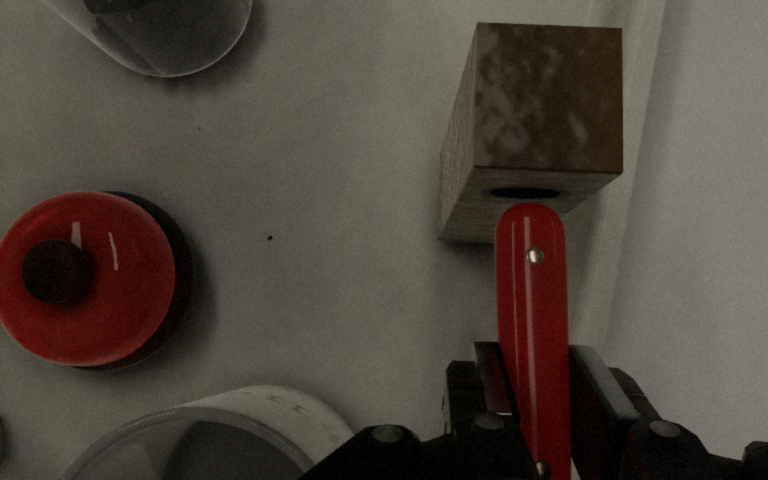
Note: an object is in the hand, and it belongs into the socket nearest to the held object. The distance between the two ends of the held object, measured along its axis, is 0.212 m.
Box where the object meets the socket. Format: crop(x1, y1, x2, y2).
crop(380, 70, 730, 420)
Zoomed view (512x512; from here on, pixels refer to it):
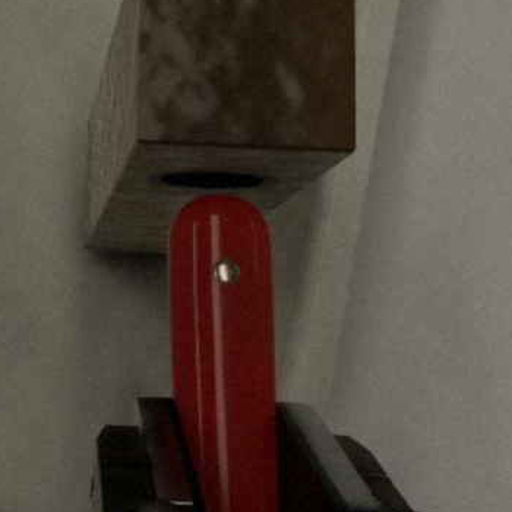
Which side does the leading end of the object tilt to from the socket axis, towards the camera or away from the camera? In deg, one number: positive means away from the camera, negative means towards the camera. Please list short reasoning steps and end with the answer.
If it were straight, the object would be seen about 78° from end-on
It's seen about 69° from end-on
Its back end leans 78 - 69 = 9° towards the camera, so its leading end points away from the camera
So: 9
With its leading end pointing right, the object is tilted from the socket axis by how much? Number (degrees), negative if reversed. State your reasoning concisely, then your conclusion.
Leading end at [217, 195]
50 mm back along its center line: [226, 487]
If it were straight, that would be at [213, 486]
The difference has a component of 12.5 px right
At about 6.25 px/mm, that's 12.5 / 6.25 = 2.0 mm
Its back end leans asin(2.0 / 50) = 2° that way, so its leading end points left
So: -2
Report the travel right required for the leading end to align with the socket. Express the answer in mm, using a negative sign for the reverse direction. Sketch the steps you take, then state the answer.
Leading end at [217, 195], socket at [211, 180]
Gap along the axis ≈ 4.6 mm
Pushed straight in, it lands at [218, 170]
Its miss has a component of 6.4 px right
Scale that way ≈ 5.66 px/mm
Offset = 6.4 / 5.66 = 1.1 mm
So: -1.1
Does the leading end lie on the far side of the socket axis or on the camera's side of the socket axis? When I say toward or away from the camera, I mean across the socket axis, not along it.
camera's side
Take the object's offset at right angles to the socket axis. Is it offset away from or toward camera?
Toward
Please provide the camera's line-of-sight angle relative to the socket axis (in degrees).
77
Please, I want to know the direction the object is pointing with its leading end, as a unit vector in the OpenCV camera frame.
[0.04, -0.95, 0.31]
